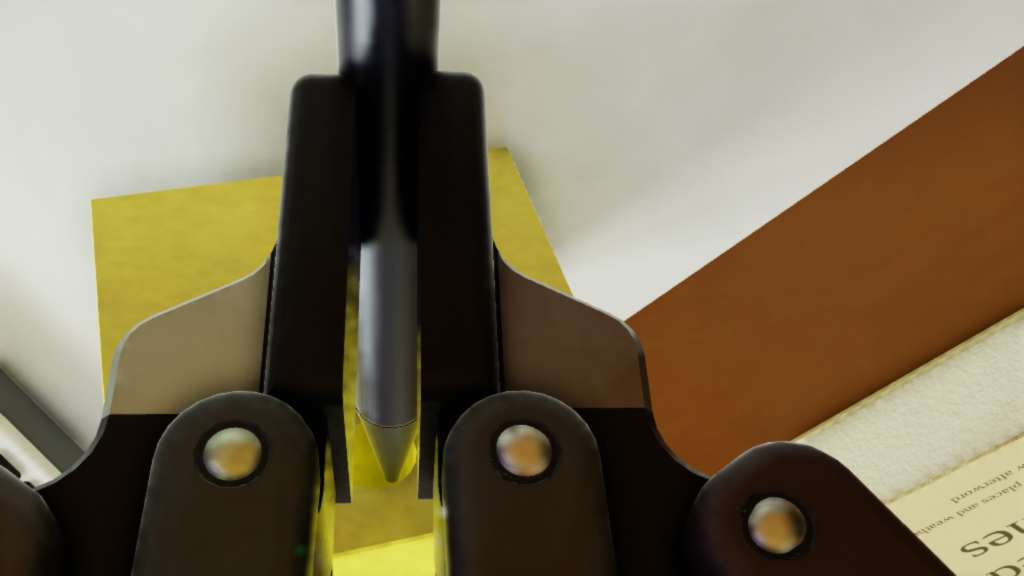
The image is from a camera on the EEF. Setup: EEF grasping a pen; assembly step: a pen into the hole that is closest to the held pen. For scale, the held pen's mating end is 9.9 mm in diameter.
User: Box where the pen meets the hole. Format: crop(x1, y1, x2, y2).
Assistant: crop(190, 256, 510, 576)
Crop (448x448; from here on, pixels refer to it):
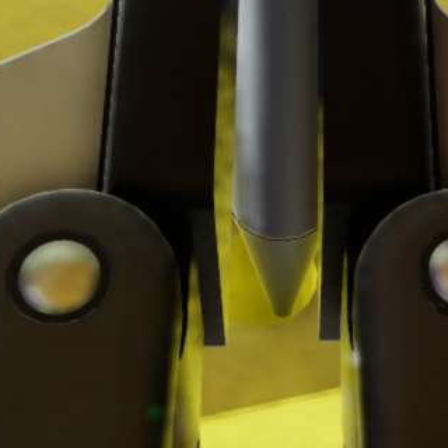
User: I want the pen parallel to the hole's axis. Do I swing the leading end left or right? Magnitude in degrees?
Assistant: left, 1°
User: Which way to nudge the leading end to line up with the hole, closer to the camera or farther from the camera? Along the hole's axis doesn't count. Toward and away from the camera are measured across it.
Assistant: farther
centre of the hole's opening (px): (259, 277)
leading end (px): (282, 307)
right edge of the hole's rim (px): (317, 276)
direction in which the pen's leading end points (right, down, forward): [-0.07, 0.68, 0.73]
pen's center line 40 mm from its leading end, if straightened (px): (285, 49)
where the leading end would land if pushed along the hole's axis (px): (282, 324)
